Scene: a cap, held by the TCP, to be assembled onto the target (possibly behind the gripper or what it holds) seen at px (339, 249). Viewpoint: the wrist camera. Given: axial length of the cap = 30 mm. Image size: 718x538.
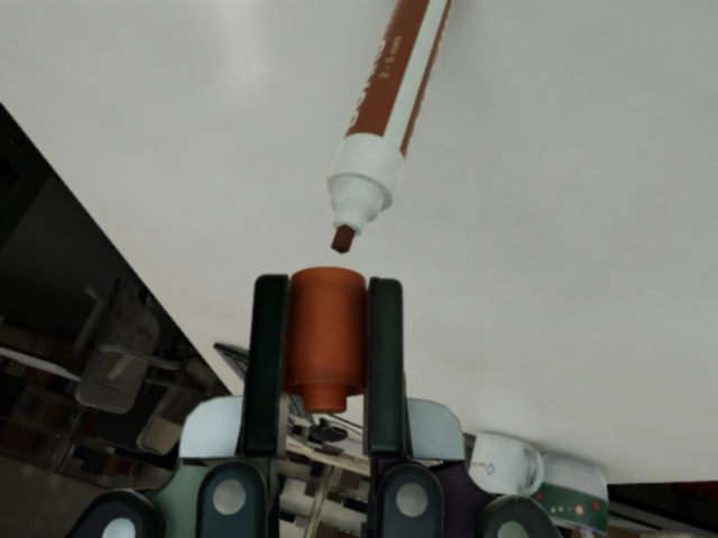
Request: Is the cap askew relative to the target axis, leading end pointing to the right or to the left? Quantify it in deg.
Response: left, 16°
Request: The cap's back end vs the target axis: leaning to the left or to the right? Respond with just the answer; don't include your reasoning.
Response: right
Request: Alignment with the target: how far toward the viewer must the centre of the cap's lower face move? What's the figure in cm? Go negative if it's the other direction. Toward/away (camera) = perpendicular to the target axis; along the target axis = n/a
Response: 0.04
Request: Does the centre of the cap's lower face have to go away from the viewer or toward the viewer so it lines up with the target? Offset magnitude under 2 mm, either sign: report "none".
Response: none
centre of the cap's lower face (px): (328, 280)
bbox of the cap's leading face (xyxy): [289, 265, 366, 293]
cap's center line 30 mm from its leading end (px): (324, 410)
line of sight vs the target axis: 65°
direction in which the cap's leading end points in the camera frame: [0.00, -0.92, 0.39]
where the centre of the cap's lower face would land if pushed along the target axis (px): (338, 250)
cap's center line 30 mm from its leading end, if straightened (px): (285, 404)
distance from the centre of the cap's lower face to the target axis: 0.04 cm
